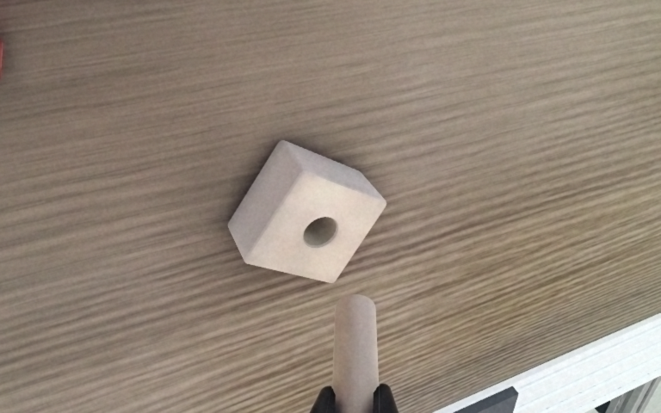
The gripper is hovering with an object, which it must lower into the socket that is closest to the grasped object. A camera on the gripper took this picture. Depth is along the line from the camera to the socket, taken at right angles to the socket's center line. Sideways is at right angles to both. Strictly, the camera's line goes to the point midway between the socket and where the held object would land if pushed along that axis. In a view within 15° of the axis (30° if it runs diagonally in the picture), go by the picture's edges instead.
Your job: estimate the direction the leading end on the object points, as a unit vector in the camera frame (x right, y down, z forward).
[0.03, -0.63, 0.78]
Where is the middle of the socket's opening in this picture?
(321, 233)
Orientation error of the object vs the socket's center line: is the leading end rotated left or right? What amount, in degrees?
24° right
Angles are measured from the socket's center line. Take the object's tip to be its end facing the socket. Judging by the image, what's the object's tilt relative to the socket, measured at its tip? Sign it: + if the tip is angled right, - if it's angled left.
24°
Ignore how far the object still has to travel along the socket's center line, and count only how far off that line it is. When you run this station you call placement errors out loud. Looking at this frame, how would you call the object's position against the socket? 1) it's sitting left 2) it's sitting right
1
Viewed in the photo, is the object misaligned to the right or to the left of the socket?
Left
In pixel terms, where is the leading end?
(355, 307)
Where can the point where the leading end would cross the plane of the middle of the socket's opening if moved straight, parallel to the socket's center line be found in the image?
(310, 236)
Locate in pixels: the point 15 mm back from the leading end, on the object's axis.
(355, 364)
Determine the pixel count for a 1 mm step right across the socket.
3.9
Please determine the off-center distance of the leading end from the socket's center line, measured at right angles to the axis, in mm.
3.1
